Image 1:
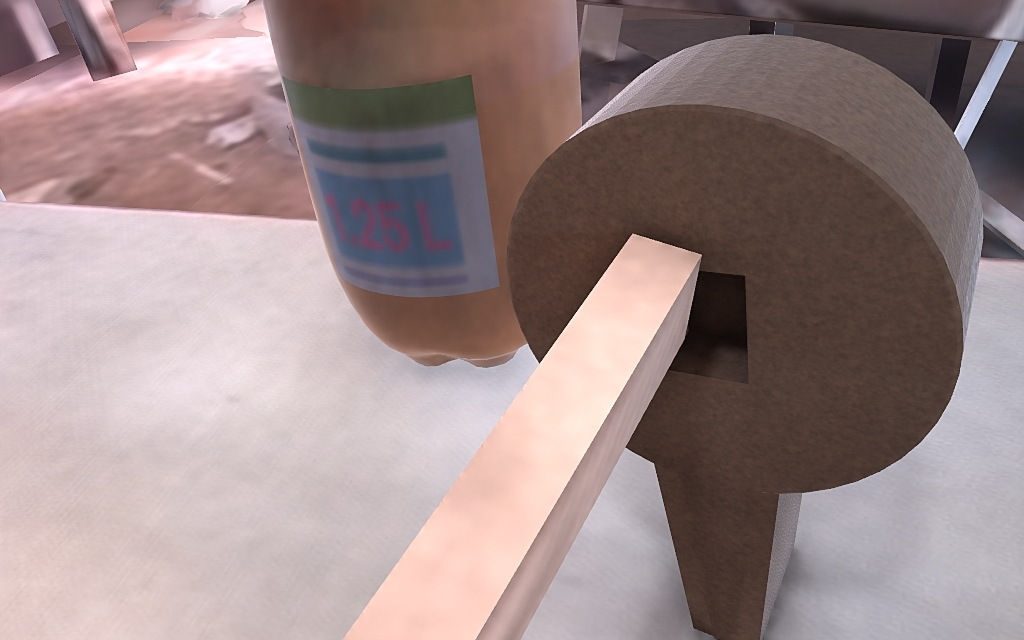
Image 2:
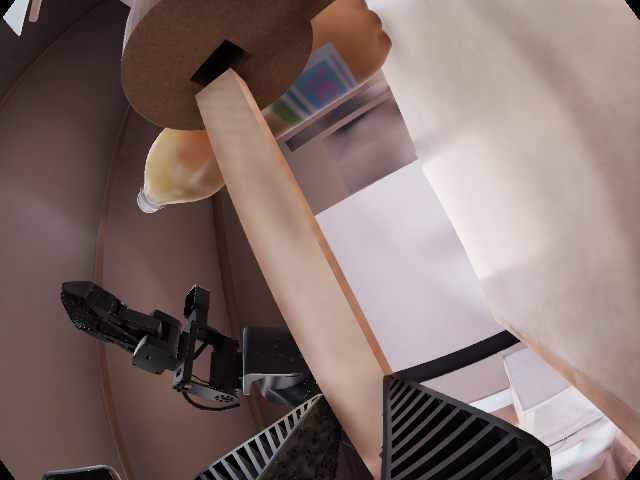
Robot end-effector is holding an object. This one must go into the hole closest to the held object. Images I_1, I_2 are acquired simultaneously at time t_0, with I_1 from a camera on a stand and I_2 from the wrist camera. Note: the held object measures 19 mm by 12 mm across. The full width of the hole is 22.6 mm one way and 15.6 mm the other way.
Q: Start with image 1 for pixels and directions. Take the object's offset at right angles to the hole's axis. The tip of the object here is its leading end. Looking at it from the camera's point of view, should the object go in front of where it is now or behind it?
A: behind
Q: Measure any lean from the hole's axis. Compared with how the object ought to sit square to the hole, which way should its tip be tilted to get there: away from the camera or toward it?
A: Away from the camera
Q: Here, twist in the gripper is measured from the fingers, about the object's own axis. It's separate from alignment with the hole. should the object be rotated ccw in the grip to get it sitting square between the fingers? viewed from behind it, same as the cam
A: yes
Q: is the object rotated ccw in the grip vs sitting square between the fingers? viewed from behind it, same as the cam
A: no
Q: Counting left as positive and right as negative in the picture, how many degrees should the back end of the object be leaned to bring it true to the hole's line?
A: 2°
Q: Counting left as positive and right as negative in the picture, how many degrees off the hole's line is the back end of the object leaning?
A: -2°
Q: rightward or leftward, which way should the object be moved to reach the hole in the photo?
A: rightward
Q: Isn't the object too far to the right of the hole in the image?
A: No
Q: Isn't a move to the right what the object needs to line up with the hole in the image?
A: Yes
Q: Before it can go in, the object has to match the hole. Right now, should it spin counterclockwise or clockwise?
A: counterclockwise
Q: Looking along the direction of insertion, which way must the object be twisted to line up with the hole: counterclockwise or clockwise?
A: counterclockwise
